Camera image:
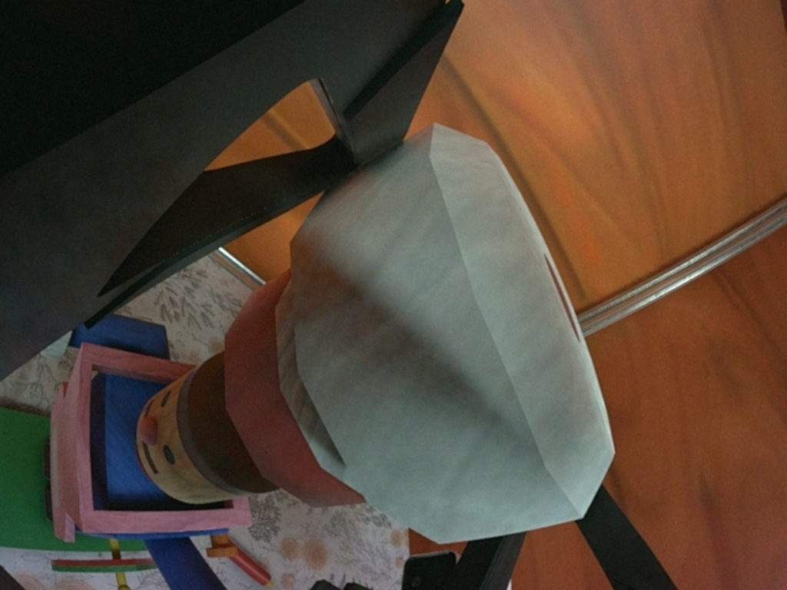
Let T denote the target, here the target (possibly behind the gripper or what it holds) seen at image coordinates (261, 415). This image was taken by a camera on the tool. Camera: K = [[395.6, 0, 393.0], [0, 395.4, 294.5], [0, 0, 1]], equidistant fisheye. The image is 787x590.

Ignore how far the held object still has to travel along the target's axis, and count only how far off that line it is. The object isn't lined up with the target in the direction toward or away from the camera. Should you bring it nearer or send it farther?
Farther
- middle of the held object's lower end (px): [319, 390]
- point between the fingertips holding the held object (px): [467, 317]
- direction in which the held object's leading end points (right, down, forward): [-0.82, 0.38, 0.42]
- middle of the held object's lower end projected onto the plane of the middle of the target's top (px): [250, 420]
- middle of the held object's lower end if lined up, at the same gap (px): [331, 386]
